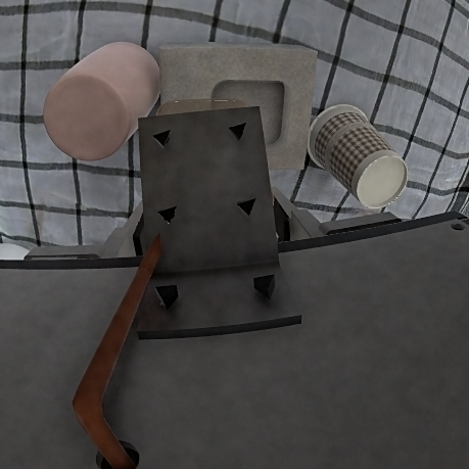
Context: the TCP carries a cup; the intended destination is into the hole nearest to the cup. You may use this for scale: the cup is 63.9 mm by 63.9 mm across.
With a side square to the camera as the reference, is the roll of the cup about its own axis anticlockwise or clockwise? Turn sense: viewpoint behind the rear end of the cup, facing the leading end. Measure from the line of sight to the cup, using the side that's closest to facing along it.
Clockwise
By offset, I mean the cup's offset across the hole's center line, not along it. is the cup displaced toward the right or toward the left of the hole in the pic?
toward the left
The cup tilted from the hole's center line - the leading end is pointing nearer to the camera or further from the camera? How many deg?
Nearer, 5 degrees
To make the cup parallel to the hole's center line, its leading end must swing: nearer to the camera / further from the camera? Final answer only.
Further
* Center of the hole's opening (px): (251, 119)
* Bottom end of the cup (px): (203, 141)
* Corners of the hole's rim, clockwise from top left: (211, 79), (293, 81), (285, 155), (210, 156)
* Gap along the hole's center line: 34.7 mm
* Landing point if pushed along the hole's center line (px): (202, 124)
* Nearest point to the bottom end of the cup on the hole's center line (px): (258, 135)
